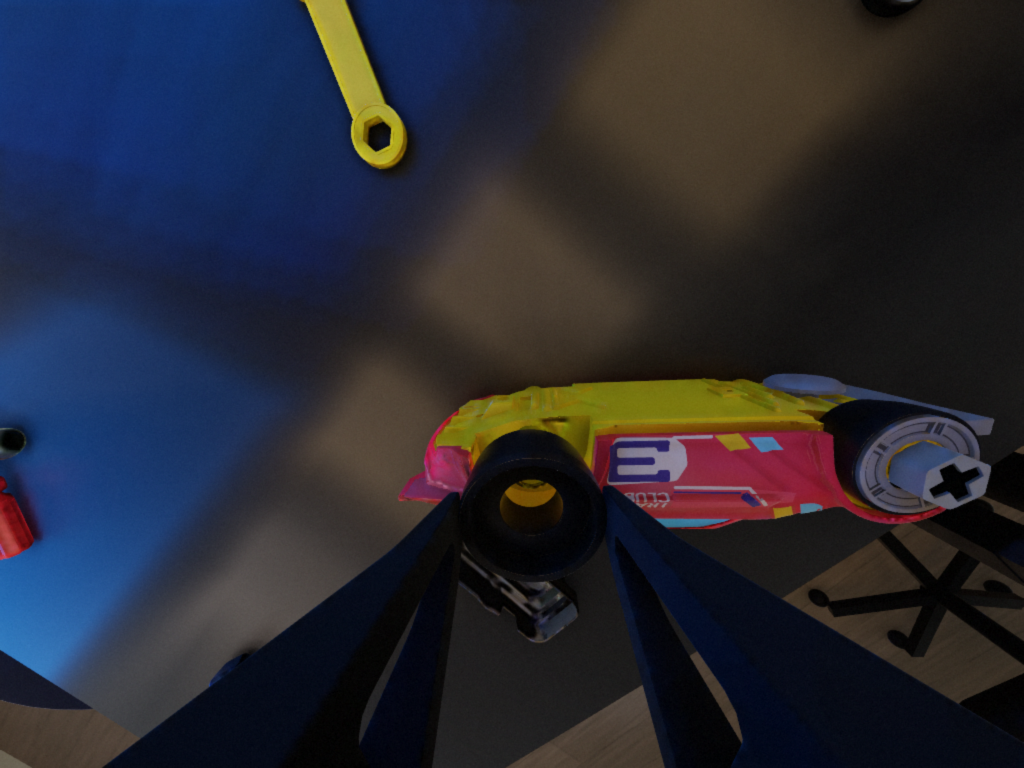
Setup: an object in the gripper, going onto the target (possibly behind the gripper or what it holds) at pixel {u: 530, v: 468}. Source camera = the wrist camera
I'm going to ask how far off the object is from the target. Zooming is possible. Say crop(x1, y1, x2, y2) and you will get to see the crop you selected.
crop(430, 380, 620, 570)
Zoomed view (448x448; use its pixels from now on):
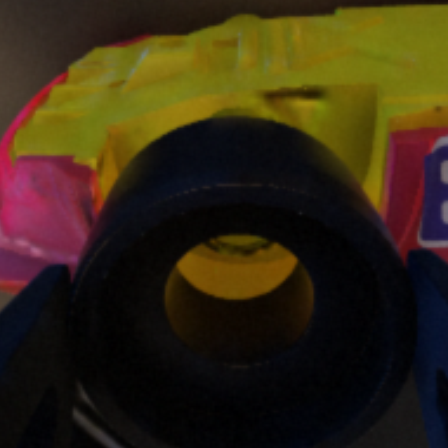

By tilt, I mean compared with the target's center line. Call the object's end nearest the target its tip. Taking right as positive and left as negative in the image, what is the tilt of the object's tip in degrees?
-3°

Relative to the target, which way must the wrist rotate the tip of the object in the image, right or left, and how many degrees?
Right, 3 degrees

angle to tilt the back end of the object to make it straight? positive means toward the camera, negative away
+2°

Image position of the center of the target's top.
[238, 207]

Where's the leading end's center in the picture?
[235, 240]

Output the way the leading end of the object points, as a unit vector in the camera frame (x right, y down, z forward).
[0.02, -0.26, 0.97]

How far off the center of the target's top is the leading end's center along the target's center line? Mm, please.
10.7 mm

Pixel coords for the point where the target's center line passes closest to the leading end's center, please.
[236, 239]

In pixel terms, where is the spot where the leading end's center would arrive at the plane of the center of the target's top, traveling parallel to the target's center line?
[237, 208]

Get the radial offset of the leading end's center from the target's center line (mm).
0.2
